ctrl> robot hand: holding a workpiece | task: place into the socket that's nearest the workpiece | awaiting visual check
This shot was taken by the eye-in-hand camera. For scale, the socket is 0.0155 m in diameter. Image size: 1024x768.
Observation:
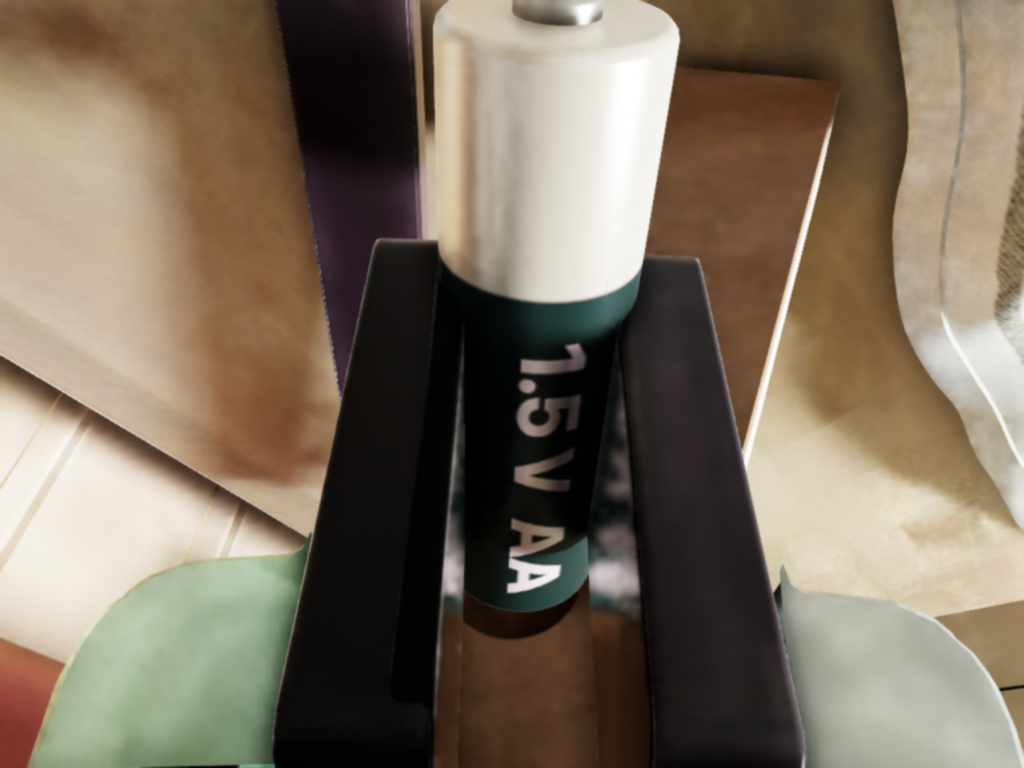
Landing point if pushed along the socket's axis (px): [528, 614]
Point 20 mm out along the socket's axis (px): [493, 468]
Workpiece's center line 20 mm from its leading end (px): [529, 399]
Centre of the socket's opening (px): [513, 572]
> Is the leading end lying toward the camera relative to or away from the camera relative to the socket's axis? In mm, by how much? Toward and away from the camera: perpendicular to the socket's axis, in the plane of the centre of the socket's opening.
Toward, 5.2 mm
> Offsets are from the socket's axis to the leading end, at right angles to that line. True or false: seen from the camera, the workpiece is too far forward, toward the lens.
True
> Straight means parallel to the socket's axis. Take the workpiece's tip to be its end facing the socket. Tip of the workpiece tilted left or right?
Left
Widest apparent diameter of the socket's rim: 138 px
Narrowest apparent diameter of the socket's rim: 123 px
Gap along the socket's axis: 12.4 mm
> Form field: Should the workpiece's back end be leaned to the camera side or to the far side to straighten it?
The back end should be leaned 7° to the camera side.
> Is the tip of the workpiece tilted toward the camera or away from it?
toward
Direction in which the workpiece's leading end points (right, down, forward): [-0.04, 0.77, 0.63]
